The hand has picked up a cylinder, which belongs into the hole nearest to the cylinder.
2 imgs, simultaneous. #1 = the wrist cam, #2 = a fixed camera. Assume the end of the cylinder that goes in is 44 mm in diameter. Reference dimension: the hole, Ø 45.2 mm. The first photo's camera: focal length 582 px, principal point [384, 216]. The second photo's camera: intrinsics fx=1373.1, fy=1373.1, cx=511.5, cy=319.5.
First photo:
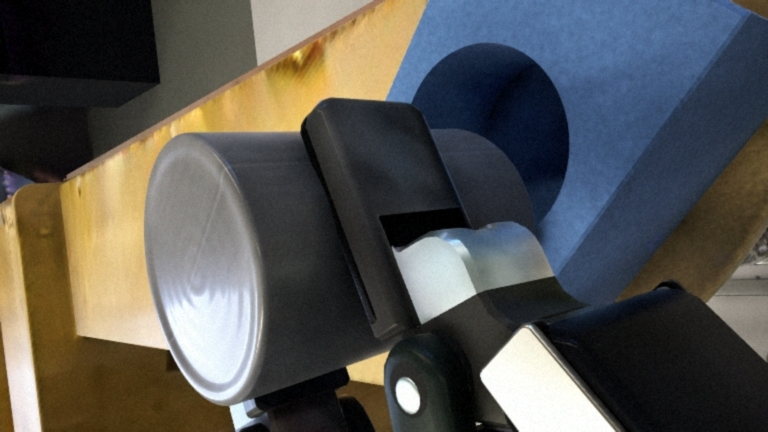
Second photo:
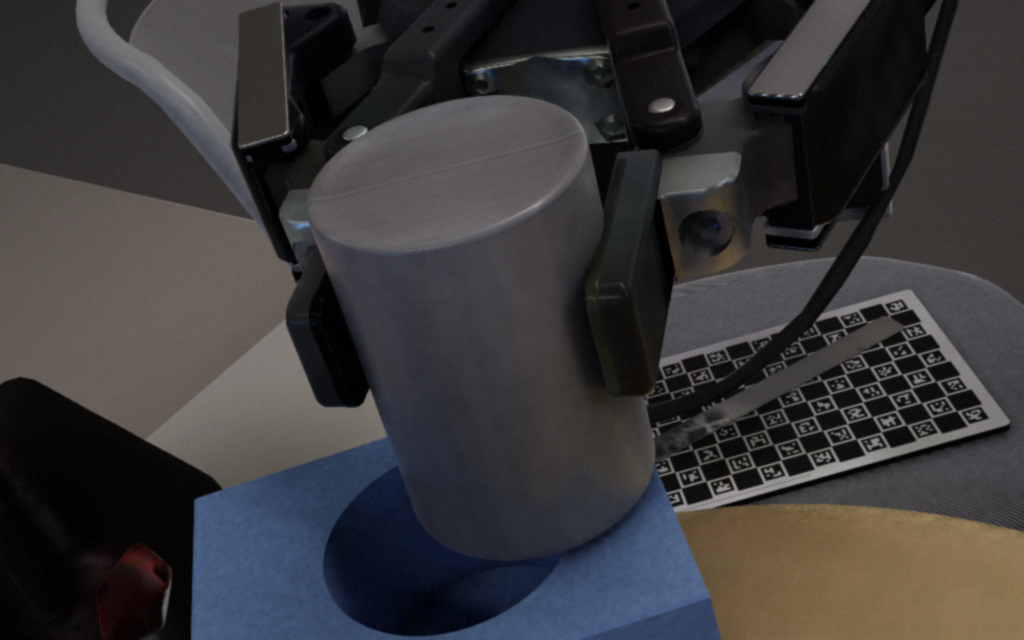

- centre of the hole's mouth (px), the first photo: [476, 146]
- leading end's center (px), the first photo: [454, 224]
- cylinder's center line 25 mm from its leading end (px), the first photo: [372, 239]
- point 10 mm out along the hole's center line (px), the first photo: [446, 147]
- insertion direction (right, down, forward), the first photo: [0.73, -0.09, 0.68]
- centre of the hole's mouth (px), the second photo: [447, 532]
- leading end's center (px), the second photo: [532, 470]
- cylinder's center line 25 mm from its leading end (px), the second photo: [499, 358]
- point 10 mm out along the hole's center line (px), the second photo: [431, 490]
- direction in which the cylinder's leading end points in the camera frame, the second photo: [0.23, 0.79, 0.57]
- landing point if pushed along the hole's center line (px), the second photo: [535, 478]
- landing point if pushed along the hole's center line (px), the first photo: [460, 223]
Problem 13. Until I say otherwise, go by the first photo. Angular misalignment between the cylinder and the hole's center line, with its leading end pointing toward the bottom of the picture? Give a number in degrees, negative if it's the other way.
-1
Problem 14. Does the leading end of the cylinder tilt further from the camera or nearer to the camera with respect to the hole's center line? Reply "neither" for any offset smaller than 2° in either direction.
neither
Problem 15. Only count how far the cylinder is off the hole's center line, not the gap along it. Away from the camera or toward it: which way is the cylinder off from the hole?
away
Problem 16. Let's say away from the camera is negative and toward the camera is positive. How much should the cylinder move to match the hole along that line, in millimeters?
+6.5 mm
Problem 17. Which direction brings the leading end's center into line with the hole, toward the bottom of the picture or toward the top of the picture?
up
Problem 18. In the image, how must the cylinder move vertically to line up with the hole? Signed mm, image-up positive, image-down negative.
+17.0 mm
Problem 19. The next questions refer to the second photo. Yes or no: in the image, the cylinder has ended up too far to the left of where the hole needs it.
No
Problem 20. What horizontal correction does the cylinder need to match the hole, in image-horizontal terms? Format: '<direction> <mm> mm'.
left 17.4 mm
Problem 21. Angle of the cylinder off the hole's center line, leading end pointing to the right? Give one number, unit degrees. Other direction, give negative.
-1
